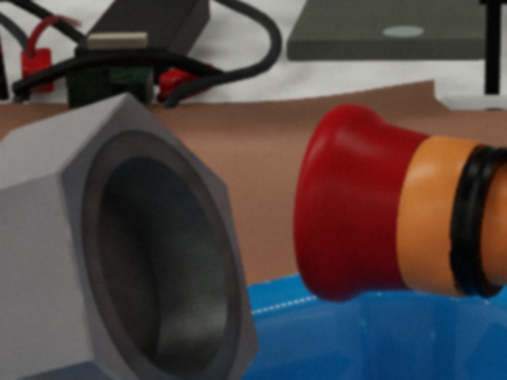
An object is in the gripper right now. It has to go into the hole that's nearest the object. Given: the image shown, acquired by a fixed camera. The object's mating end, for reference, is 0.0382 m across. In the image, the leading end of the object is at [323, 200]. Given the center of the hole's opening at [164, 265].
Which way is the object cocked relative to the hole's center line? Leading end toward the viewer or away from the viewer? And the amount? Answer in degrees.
toward, 5 degrees

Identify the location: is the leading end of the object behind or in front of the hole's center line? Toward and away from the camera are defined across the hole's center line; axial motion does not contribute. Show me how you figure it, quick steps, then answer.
Leading end at [323, 200], hole at [164, 265]
Gap along the axis ≈ 25.0 mm
Pushed straight in, it lands at [214, 230]
Its miss has a component of 57.6 px away from the viewer
Scale that way ≈ 2.64 px/mm
Offset = 57.6 / 2.64 = 21.8 mm
=> behind

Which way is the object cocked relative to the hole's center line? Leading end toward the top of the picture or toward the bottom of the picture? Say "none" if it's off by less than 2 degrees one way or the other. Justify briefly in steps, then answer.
Leading end at [323, 200]
30 mm back along its center line: [473, 220]
If it were straight, that would be at [462, 161]
The difference has a component of 59.7 px toward the bottom of the picture
At about 5.42 px/mm, that's 59.7 / 5.42 = 11.0 mm
Its back end leans asin(11.0 / 30) = 22° that way, so its leading end points toward the top of the picture
=> up

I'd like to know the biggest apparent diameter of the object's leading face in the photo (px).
189 px

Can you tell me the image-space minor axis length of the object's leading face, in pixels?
68 px

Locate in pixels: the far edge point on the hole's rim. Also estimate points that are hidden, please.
[219, 249]

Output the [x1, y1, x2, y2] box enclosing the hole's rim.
[98, 155, 226, 377]

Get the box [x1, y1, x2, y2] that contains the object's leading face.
[286, 106, 358, 294]

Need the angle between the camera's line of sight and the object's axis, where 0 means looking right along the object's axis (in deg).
69 degrees

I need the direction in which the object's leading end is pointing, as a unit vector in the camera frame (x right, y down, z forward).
[-0.89, -0.10, 0.45]

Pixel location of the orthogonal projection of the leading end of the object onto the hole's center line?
[276, 234]

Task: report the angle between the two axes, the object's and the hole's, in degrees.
22 degrees
